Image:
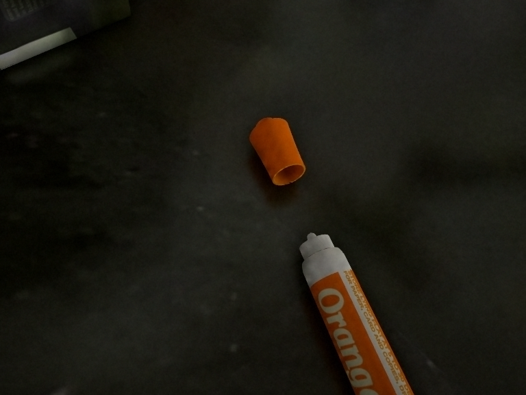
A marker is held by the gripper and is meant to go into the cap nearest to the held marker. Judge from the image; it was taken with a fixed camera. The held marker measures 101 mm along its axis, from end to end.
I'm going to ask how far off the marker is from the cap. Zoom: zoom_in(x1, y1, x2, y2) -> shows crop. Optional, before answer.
zoom_in(150, 80, 420, 350)
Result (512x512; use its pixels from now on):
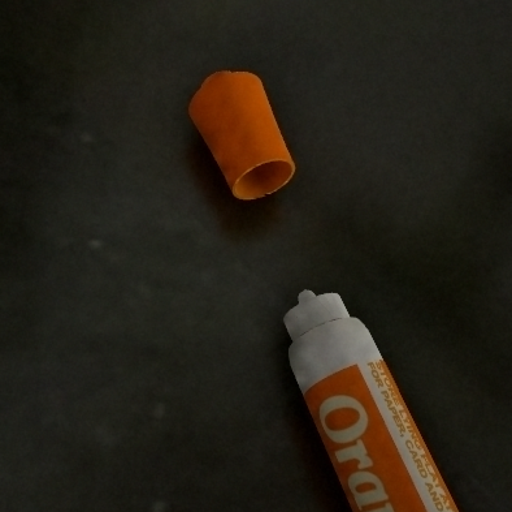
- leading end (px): (303, 291)
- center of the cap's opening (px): (263, 179)
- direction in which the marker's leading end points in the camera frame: [-0.35, -0.82, 0.46]
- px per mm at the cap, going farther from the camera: 2.2
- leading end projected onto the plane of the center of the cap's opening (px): (253, 184)
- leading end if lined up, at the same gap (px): (314, 285)
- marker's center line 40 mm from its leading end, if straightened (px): (393, 483)
